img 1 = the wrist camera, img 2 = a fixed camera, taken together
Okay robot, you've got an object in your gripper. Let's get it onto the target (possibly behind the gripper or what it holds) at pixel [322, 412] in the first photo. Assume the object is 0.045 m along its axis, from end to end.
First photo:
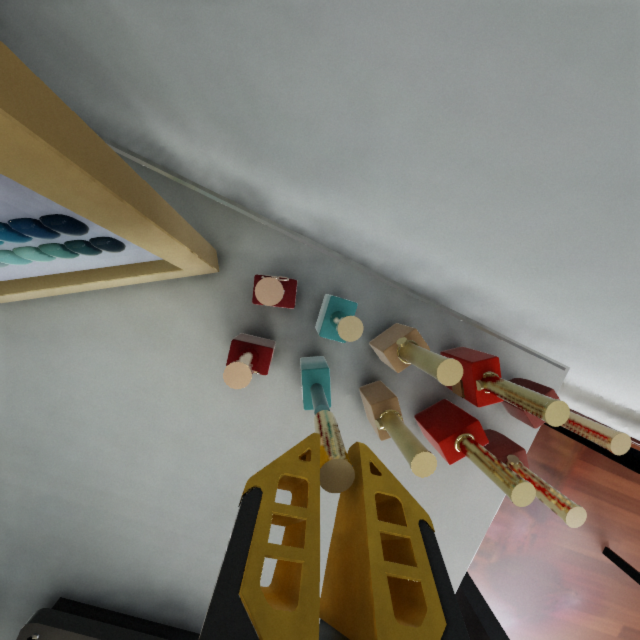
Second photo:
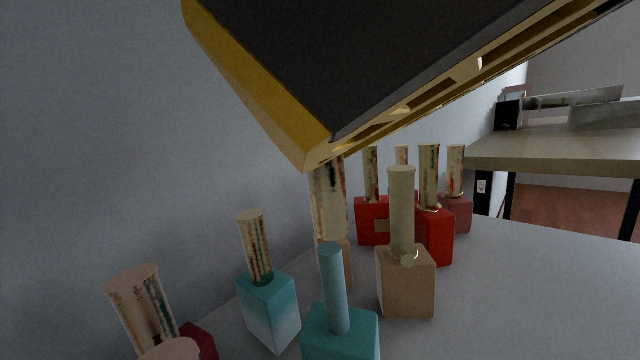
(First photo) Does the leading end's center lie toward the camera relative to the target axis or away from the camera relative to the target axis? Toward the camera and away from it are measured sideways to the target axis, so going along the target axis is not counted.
away

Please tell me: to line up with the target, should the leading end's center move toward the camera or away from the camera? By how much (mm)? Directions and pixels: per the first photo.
toward, 1.8 mm

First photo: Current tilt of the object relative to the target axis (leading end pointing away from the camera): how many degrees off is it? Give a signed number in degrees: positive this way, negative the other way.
-0.9
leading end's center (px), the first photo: (324, 420)
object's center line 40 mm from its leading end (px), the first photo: (334, 468)
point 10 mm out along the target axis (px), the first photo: (324, 420)
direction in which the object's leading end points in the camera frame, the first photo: [-0.09, -0.12, 0.99]
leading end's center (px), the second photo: (331, 231)
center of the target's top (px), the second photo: (328, 248)
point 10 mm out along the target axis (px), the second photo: (325, 224)
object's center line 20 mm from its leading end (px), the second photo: (325, 178)
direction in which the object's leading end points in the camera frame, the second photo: [0.11, 0.95, 0.28]
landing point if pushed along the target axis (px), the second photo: (333, 247)
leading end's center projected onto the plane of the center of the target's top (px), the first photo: (323, 415)
